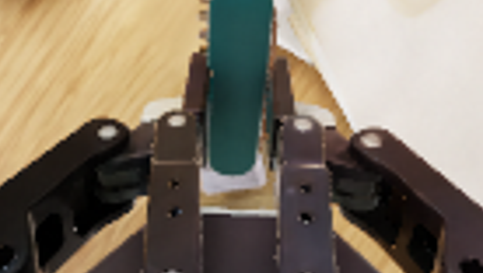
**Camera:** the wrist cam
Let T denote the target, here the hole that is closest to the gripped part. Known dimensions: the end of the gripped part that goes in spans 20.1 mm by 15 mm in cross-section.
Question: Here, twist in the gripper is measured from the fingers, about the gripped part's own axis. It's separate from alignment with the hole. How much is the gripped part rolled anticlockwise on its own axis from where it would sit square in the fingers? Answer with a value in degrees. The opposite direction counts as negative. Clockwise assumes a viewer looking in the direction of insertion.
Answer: -1
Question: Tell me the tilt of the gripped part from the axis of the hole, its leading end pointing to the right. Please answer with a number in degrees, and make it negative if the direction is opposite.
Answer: -1
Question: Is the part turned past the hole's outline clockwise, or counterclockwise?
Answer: clockwise
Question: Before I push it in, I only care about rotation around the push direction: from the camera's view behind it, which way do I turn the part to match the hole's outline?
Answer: Counterclockwise
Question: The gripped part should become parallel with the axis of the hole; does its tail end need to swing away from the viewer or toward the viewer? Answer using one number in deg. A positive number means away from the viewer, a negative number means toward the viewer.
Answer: 0
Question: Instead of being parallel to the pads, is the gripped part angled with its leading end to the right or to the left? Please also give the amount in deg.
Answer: 0°
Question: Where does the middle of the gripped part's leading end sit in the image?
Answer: (231, 164)
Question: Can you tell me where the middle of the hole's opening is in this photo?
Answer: (230, 169)
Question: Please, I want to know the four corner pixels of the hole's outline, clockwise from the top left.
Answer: (197, 155), (255, 147), (265, 184), (204, 193)
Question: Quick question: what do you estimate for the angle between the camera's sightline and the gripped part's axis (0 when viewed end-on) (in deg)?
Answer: 39°
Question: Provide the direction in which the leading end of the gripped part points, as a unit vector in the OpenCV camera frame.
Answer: [-0.05, 0.72, 0.70]
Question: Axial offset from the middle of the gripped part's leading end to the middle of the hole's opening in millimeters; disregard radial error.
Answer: 6 mm
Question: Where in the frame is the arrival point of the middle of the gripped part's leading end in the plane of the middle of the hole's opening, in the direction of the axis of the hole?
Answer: (231, 173)
